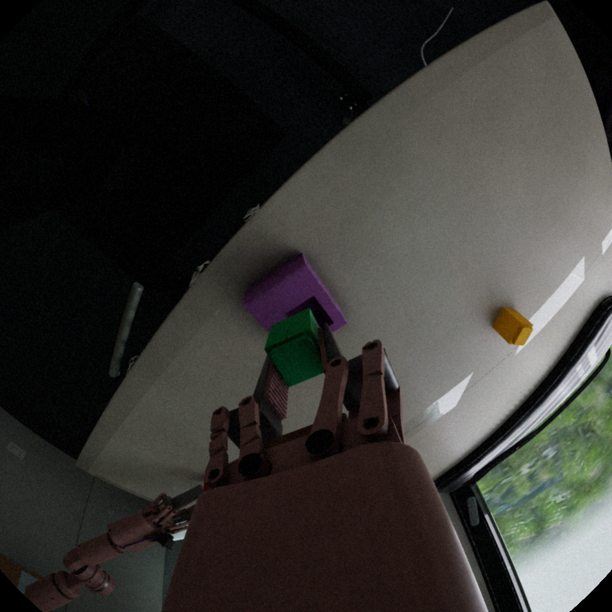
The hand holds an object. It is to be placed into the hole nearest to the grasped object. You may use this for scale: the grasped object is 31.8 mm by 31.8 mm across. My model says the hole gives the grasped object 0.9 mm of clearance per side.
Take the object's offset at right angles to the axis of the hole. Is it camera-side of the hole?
Yes.
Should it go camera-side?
No.
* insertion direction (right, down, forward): [-0.12, -0.50, 0.86]
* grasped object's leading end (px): (299, 334)
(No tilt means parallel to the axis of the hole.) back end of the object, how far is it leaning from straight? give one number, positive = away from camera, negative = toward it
-14°
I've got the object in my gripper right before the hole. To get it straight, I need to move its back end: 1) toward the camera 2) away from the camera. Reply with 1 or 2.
2
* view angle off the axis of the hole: 34 deg
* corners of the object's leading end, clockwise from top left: (270, 325), (309, 307), (327, 343), (290, 359)
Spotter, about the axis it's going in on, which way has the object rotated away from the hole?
Clockwise
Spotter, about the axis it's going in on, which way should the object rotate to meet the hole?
Counterclockwise
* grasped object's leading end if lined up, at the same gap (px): (312, 341)
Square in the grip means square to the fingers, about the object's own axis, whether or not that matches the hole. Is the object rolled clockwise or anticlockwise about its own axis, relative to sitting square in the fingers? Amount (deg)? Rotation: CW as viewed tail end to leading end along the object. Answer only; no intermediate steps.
clockwise, 1 deg
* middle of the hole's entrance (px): (307, 320)
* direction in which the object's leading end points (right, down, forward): [0.00, -0.30, 0.95]
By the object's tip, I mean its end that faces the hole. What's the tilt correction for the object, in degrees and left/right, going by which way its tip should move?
4° left
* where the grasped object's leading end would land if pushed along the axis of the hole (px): (296, 313)
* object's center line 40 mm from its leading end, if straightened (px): (306, 371)
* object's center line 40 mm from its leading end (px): (298, 360)
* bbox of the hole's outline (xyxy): [280, 295, 334, 342]
